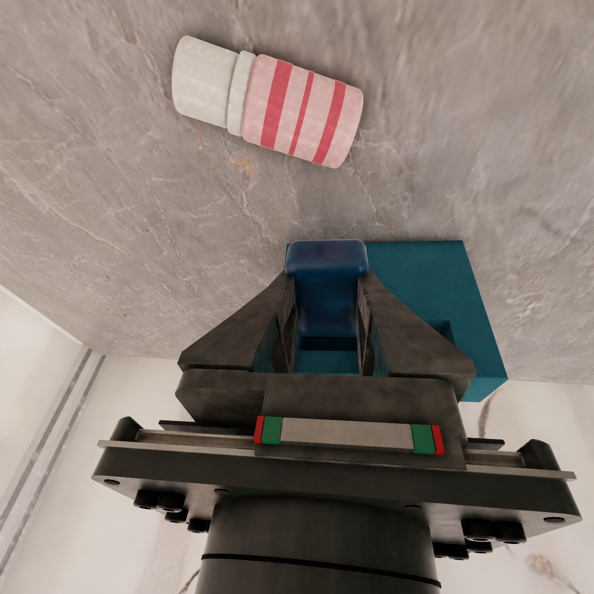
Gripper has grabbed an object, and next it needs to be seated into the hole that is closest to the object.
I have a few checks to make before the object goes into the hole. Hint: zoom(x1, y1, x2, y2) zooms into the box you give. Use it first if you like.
zoom(250, 230, 410, 390)
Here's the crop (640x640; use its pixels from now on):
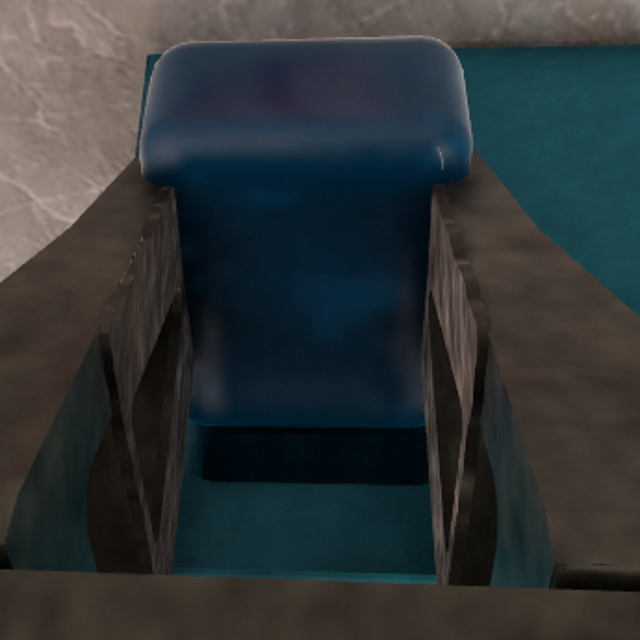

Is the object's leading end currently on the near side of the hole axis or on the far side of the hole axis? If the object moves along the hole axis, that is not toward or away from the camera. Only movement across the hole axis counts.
far side

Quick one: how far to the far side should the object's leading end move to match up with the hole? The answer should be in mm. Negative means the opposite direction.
-1.6

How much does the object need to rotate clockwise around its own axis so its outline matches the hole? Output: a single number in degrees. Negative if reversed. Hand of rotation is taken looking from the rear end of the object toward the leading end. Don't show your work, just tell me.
0

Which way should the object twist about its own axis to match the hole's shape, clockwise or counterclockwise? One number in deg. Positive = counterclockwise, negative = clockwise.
0

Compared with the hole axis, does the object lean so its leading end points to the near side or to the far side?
near side

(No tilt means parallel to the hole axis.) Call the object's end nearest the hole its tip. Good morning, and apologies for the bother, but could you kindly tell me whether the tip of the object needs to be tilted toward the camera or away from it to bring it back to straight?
Away

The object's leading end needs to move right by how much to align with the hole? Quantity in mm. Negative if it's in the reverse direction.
0.5

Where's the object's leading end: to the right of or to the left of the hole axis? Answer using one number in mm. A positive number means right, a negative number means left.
-0.5

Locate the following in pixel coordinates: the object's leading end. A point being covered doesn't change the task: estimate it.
(310, 379)

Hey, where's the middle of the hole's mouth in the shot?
(314, 407)

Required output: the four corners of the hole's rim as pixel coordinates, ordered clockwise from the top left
(187, 336), (445, 338), (454, 486), (176, 480)

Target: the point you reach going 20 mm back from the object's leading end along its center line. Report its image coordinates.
(307, 273)

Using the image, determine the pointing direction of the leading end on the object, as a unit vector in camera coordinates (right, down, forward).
[0.08, 0.72, 0.69]

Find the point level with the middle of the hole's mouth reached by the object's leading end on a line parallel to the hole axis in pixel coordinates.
(310, 397)

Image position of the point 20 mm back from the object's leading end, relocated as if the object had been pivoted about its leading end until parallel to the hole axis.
(307, 297)

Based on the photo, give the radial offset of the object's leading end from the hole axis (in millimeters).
1.7

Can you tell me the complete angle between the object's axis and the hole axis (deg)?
11
